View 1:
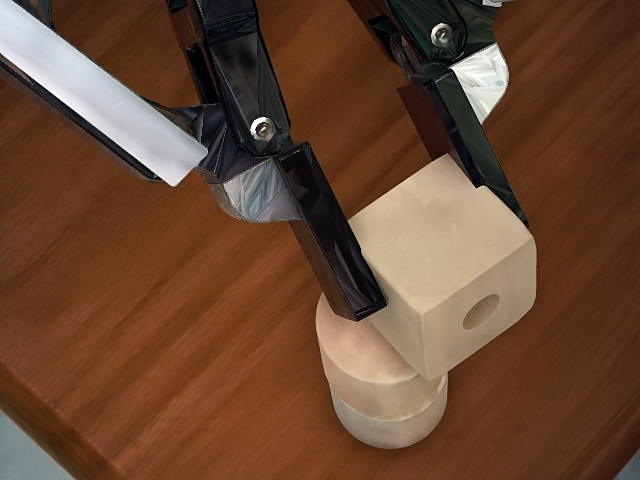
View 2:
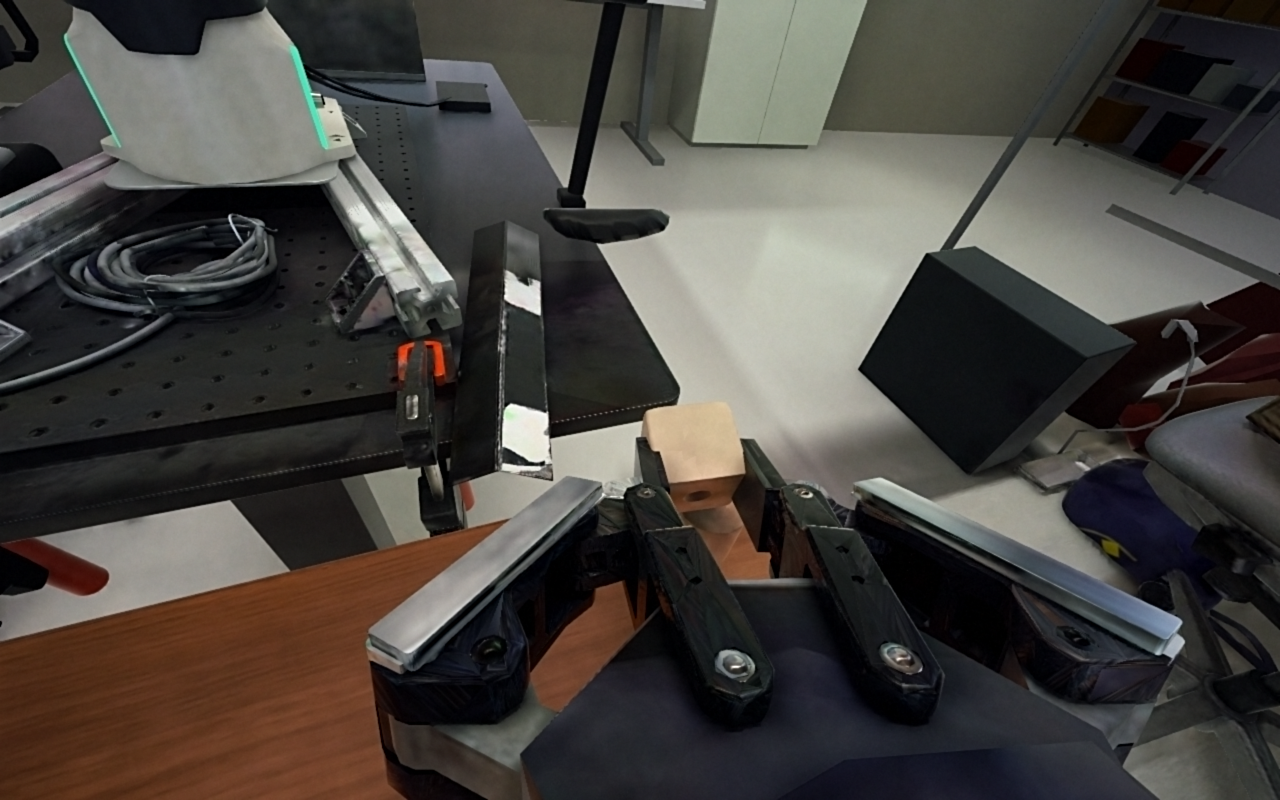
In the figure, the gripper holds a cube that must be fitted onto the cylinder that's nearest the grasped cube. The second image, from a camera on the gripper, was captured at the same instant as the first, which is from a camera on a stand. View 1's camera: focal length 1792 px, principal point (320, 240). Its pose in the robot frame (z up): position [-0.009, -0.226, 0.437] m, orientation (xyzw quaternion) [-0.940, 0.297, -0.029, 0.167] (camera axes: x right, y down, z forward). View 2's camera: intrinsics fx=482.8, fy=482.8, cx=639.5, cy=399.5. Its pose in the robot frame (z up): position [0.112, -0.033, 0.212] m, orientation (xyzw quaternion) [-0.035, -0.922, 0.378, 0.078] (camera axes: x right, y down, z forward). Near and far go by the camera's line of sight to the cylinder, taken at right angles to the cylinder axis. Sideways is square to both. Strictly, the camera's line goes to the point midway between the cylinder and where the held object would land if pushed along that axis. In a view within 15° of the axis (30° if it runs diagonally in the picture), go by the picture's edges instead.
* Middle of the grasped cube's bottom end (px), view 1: (442, 304)
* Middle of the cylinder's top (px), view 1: (381, 319)
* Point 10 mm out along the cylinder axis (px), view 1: (380, 305)
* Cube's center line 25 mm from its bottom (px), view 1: (436, 242)
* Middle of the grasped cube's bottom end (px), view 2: (683, 476)
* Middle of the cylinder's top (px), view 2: (712, 499)
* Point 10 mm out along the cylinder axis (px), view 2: (718, 484)
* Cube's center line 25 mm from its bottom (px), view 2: (693, 446)
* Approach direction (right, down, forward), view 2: [-0.12, 0.70, 0.70]
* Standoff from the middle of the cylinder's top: 6.5 mm
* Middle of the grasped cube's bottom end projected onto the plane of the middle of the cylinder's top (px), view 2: (680, 486)
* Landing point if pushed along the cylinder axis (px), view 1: (441, 313)

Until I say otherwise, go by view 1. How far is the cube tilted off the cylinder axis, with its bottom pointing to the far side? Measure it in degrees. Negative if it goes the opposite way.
-13

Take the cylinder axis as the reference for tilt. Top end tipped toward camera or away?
away

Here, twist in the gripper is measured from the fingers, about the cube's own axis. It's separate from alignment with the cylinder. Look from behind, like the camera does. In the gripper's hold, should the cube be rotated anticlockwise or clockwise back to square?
It should be rotated clockwise by 7 degrees.

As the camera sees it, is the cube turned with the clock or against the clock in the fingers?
against

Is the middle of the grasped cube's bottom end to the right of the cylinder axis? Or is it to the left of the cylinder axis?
Right

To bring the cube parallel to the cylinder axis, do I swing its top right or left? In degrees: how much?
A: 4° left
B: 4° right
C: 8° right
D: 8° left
B

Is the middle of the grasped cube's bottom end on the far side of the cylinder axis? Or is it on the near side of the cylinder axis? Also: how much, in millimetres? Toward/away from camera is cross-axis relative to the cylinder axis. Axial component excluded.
Far side, 1.6 mm

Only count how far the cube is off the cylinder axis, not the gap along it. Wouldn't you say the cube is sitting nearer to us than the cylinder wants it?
No
